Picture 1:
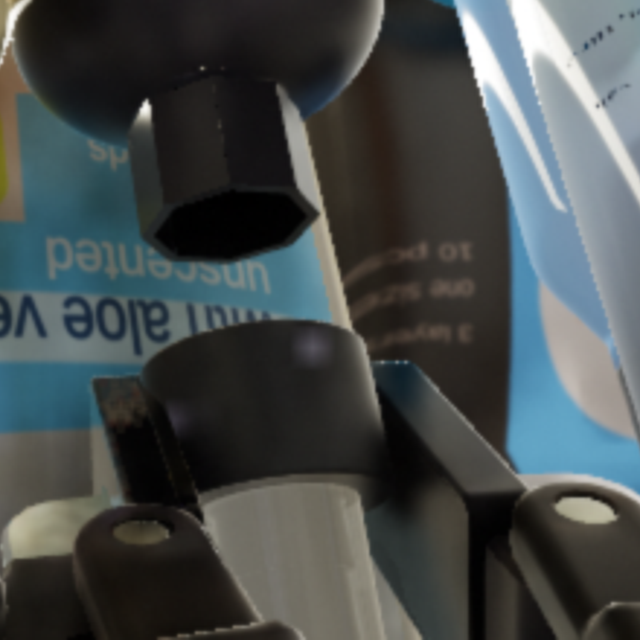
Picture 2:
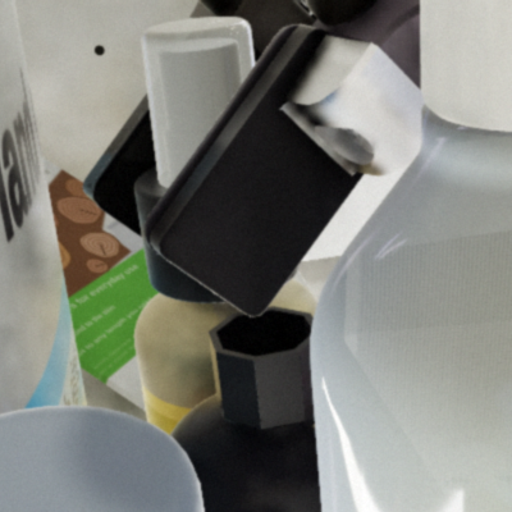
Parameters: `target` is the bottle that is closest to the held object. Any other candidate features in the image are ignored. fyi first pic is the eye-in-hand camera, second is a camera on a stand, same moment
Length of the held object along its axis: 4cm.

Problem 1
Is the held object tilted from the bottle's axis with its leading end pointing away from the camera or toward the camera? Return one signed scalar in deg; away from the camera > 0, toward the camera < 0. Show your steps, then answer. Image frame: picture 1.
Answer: Leading end at (250, 361)
30 mm back along its center line: (298, 628)
If it were straight, that would be at (296, 627)
The difference has a component of 0.4 px away from the camera
At about 1.83 px/mm, that's 0.4 / 1.83 = 0.2 mm
Its tail end leans asin(0.2 / 30) = 0° that way
=> 0

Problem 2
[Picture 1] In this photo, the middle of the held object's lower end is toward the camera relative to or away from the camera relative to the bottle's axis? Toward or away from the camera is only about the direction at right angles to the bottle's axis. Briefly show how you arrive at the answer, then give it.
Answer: Picture 1: leading end at (250, 361), bottle at (230, 226)
Picture 2: leading end at (224, 271), bottle at (264, 331)
Let g be the gap along the axis, d the offset away from picture 1's camera, and s the offset to the right in picture 1
s ≈ -0.4 mm
In picture 1 it looks 15.7 mm out along the axis: 0.9 g + 0.44 d = 15.7
In picture 2 it looks -5.7 mm across the axis (right is positive): -0.8 d + 0.6 s = -5.7
Solving: g = 14.1 mm, d = 6.8 mm
=> Away
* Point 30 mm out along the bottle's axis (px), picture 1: (274, 477)
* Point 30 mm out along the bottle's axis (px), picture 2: (248, 170)
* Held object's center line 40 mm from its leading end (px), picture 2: (195, 25)
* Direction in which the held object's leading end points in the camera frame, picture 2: [0.10, 0.89, 0.44]
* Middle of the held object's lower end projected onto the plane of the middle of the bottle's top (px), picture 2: (233, 344)
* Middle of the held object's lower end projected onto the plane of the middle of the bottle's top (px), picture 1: (230, 251)
